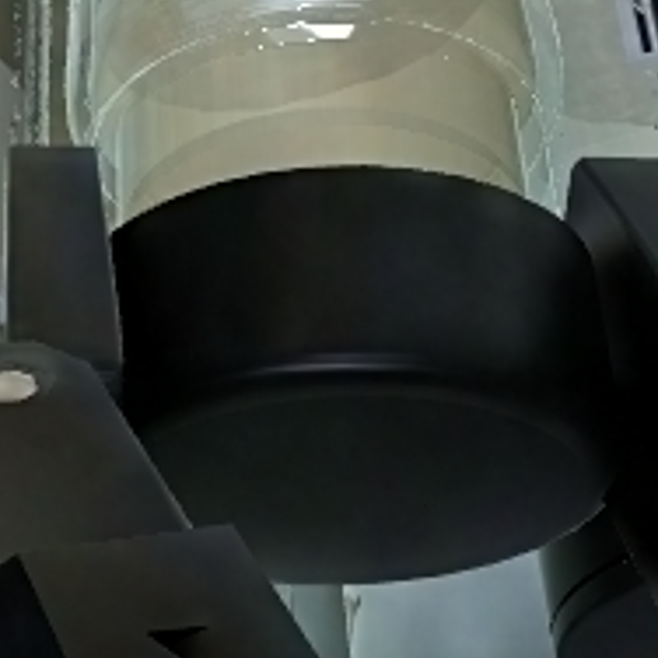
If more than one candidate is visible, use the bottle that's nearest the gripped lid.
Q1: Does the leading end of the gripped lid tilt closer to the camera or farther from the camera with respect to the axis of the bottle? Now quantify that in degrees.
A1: 5° closer

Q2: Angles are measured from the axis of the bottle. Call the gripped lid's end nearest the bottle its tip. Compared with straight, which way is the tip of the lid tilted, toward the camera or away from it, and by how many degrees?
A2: Toward the camera, 5°

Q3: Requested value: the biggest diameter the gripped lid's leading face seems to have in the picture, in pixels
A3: 521

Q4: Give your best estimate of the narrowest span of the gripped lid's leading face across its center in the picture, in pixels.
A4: 243

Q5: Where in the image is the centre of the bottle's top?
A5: (324, 249)

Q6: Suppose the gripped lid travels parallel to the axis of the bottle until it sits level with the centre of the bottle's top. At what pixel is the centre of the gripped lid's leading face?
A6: (326, 250)

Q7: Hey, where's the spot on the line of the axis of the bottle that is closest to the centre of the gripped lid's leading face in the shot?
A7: (327, 294)

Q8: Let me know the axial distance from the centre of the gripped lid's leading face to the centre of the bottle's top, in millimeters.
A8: 4.3

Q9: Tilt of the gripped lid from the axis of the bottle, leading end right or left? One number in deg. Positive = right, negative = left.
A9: 1

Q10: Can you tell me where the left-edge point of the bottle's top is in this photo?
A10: (92, 264)

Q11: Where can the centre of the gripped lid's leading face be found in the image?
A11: (330, 295)

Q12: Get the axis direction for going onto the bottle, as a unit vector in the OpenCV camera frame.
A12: [0.03, -0.77, 0.64]

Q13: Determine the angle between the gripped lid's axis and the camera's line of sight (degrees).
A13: 62
